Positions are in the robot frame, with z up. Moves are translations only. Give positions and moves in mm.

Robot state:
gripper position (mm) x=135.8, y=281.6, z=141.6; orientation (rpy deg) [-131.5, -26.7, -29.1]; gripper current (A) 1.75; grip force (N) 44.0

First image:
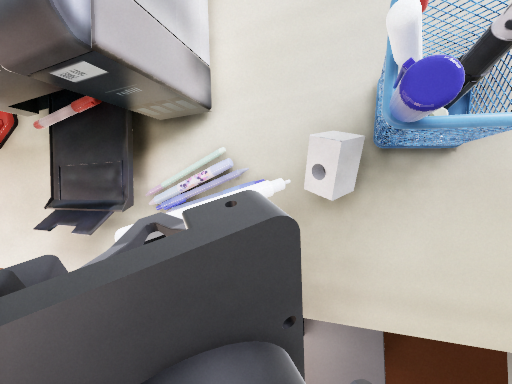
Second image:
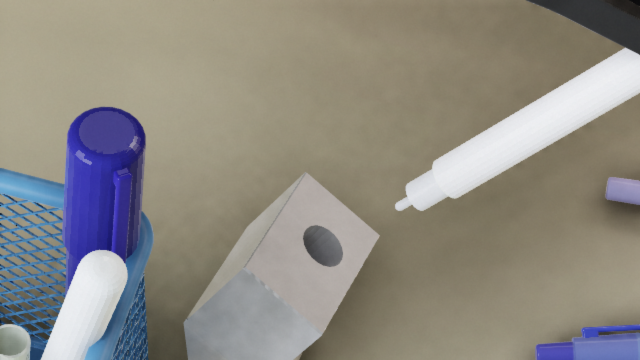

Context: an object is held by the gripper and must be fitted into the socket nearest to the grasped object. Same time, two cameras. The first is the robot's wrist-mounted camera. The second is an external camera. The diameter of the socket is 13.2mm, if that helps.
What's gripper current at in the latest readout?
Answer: 1.75 A
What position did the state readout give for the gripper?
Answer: x=135.8, y=281.6, z=141.6
